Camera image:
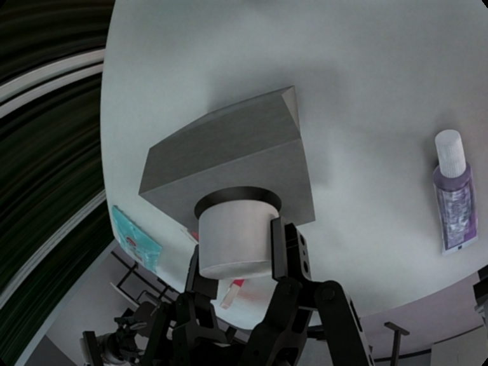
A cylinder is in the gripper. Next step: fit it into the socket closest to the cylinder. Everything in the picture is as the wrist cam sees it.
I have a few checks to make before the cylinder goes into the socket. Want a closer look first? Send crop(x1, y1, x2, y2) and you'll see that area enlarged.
crop(160, 140, 330, 310)
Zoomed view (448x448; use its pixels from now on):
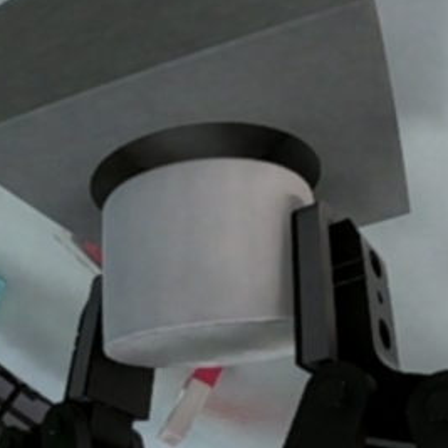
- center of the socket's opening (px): (206, 189)
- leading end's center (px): (207, 209)
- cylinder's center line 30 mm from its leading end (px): (218, 321)
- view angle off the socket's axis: 61.7 deg
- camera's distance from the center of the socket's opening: 13.9 cm
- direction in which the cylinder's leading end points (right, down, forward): [-0.09, -0.81, 0.58]
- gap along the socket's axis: 3.3 mm
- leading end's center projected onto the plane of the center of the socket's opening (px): (206, 198)
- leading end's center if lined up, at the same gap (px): (207, 200)
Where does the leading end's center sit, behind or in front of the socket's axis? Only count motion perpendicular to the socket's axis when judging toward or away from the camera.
behind
